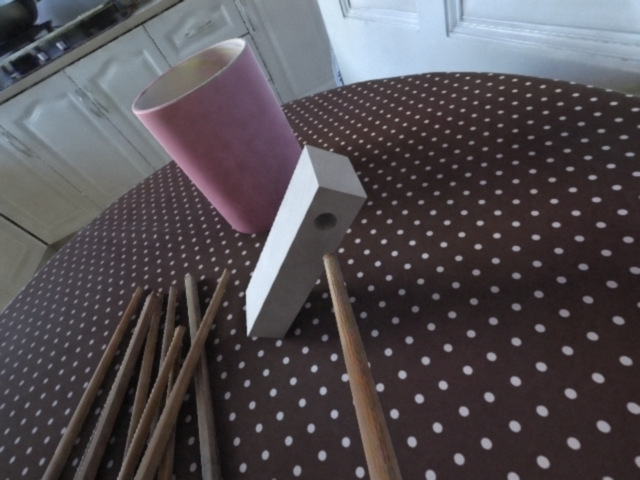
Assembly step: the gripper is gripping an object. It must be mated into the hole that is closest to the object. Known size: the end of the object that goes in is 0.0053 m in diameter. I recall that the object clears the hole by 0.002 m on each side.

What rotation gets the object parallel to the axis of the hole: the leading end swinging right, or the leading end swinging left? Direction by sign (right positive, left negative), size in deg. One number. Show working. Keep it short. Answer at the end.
Leading end at (329, 256)
50 mm back along its center line: (366, 399)
If it were straight, that would be at (370, 398)
The difference has a component of 4.1 px left
At about 3.95 px/mm, that's 4.1 / 3.95 = 1.0 mm
Its tail end leans asin(1.0 / 50) = 1° that way, so its leading end points right
Answer: -1
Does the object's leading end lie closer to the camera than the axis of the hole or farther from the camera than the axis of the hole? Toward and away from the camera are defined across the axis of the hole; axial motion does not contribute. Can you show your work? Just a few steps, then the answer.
Leading end at (329, 256), hole at (325, 222)
Gap along the axis ≈ 16.3 mm
Pushed straight in, it lands at (321, 226)
Its miss has a component of 3.1 px farther from the camera
Scale that way ≈ 1.85 px/mm
Offset = 3.1 / 1.85 = 1.7 mm
Answer: Farther
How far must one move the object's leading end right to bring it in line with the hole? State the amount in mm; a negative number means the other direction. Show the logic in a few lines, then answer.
Leading end at (329, 256), hole at (325, 222)
Gap along the axis ≈ 16.3 mm
Pushed straight in, it lands at (321, 226)
Its miss has a component of 5.4 px left
Scale that way ≈ 2.52 px/mm
Offset = 5.4 / 2.52 = 2.1 mm
Answer: 2.1
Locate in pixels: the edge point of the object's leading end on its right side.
(336, 254)
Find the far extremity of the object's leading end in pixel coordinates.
(330, 260)
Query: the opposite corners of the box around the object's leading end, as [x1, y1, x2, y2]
[323, 251, 336, 260]
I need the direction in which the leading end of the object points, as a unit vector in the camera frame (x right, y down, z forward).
[-0.17, -0.69, 0.71]
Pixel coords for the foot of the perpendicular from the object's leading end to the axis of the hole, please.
(334, 251)
